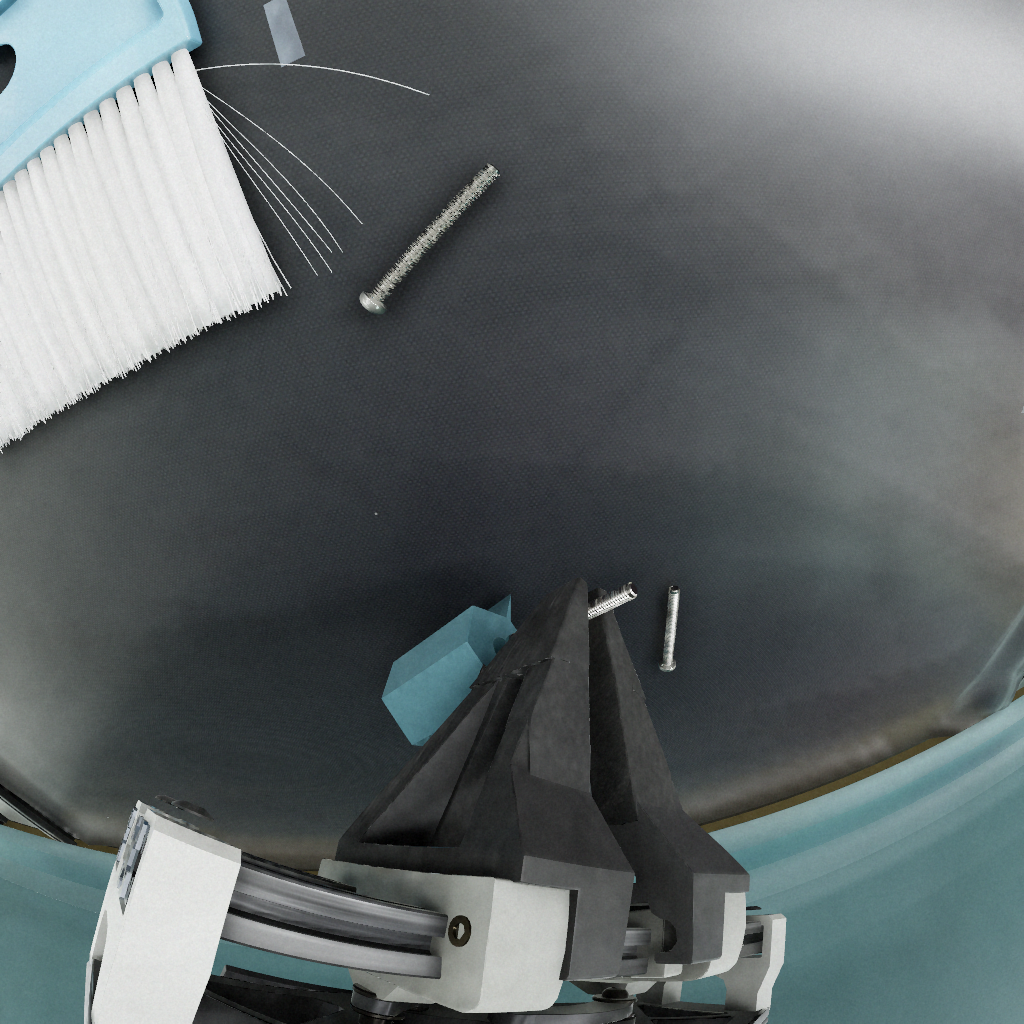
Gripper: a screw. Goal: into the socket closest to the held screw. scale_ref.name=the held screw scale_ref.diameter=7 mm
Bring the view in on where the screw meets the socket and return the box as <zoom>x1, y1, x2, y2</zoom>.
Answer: <zoom>450, 600, 550, 700</zoom>
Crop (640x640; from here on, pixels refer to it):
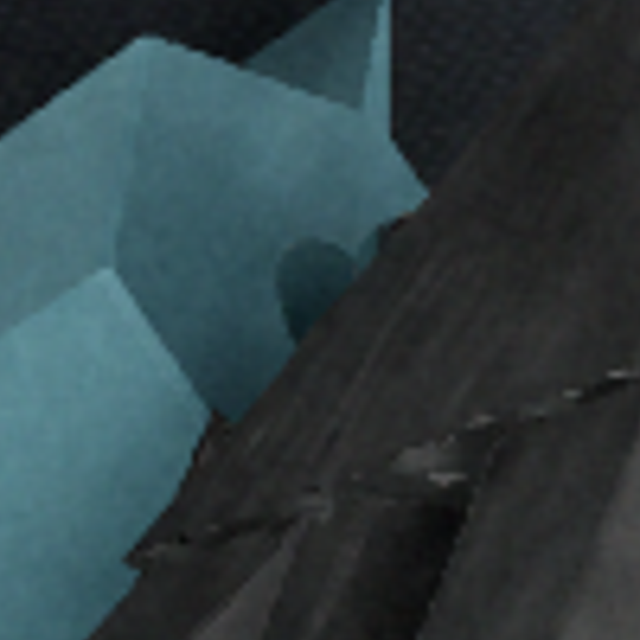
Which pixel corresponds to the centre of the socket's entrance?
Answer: (355, 337)
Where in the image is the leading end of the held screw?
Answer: (396, 304)
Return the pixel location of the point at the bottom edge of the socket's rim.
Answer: (419, 432)
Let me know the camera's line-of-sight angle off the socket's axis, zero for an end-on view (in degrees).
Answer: 61°
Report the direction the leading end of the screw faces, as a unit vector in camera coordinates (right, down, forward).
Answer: [-0.66, 0.47, 0.59]
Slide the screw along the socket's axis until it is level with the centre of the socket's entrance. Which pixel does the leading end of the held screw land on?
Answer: (351, 333)
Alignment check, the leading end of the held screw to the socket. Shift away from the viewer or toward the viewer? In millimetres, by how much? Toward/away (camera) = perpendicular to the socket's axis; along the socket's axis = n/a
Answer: Away, 0.2 mm
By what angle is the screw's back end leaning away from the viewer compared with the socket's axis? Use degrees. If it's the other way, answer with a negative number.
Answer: -16
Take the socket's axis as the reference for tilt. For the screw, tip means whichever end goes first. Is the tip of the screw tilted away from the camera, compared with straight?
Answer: Yes
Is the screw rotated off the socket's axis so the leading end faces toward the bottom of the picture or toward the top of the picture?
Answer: Up
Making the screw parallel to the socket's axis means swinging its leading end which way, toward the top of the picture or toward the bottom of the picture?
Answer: Down
